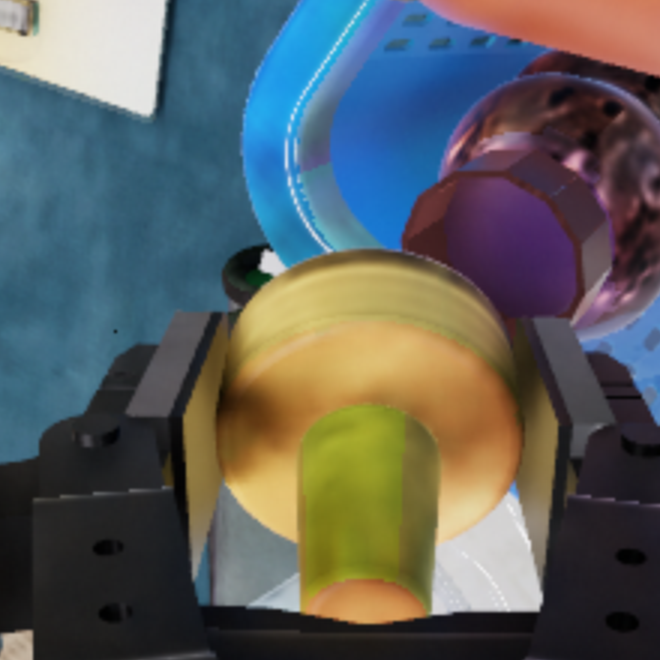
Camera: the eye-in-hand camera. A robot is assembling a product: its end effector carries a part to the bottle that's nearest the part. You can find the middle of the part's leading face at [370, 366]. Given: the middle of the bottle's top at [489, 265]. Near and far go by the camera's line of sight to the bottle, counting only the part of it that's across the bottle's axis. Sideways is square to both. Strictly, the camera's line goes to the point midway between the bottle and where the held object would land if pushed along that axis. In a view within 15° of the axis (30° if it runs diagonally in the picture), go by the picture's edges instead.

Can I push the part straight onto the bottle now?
No. Tilt the part's rear end 26.6° up in the image and 12.4° away from the camera, pivoting on its leading end. Then slide it straight on.
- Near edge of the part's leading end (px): [463, 271]
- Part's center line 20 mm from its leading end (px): [368, 458]
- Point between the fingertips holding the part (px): [370, 394]
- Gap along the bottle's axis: 43 mm
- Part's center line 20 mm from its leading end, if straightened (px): [297, 426]
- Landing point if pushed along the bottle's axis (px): [488, 267]
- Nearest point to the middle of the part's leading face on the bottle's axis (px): [371, 363]
